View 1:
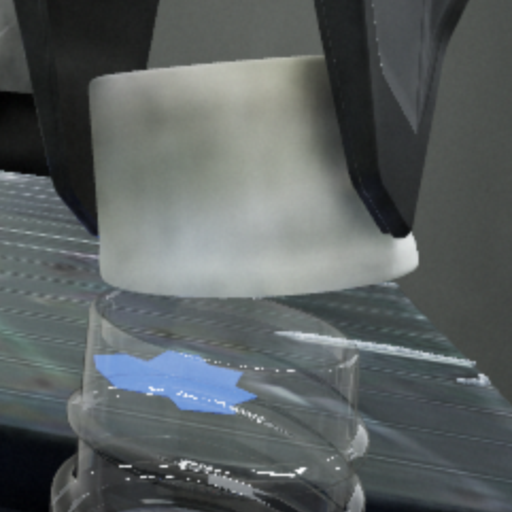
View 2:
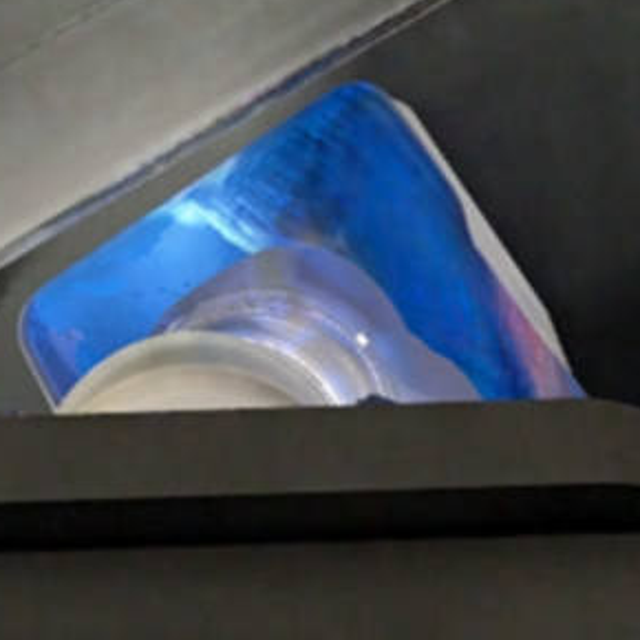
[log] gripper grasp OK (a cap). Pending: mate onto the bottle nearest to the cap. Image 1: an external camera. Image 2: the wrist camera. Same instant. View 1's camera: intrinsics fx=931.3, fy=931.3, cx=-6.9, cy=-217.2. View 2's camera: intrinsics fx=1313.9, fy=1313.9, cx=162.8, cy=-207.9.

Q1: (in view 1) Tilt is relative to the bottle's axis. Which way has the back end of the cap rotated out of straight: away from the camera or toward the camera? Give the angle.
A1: Away from the camera, 3°
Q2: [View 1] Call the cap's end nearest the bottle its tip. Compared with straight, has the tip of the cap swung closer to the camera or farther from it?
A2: closer
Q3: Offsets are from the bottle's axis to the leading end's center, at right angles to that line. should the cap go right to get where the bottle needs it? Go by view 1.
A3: no
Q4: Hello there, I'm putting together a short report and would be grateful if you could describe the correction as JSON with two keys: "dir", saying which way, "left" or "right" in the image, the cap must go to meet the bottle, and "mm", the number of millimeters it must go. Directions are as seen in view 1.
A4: {"dir": "left", "mm": 4.0}
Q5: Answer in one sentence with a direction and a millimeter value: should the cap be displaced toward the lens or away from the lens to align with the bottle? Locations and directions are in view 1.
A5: It should be displaced 1.4 mm toward the lens.
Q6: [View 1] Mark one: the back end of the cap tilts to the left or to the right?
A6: left
